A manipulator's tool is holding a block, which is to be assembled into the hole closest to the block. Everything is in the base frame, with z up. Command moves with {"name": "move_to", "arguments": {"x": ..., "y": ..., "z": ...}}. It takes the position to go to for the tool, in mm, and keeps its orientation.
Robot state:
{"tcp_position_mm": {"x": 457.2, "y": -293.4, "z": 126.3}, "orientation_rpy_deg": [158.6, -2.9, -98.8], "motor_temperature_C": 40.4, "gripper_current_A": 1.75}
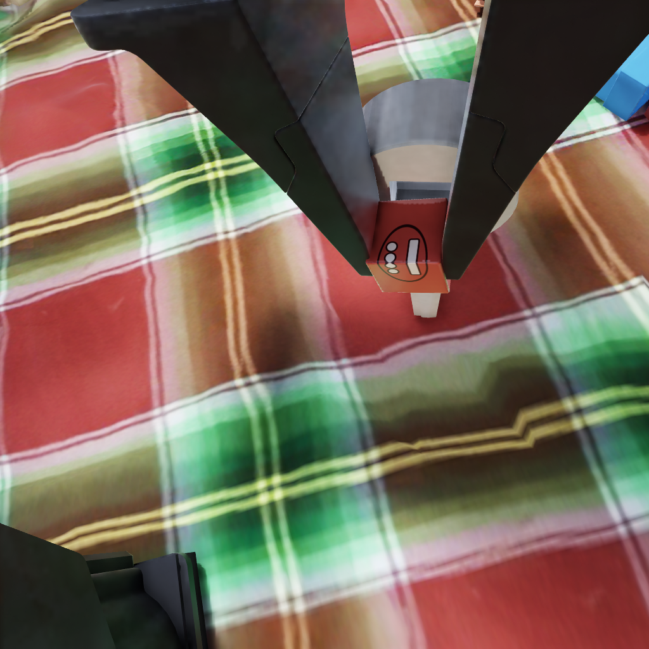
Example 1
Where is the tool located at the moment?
{"x": 457.2, "y": -293.4, "z": 126.3}
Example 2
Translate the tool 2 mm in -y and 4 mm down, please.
{"name": "move_to", "arguments": {"x": 457.2, "y": -295.4, "z": 122.3}}
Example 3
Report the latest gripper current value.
1.75 A
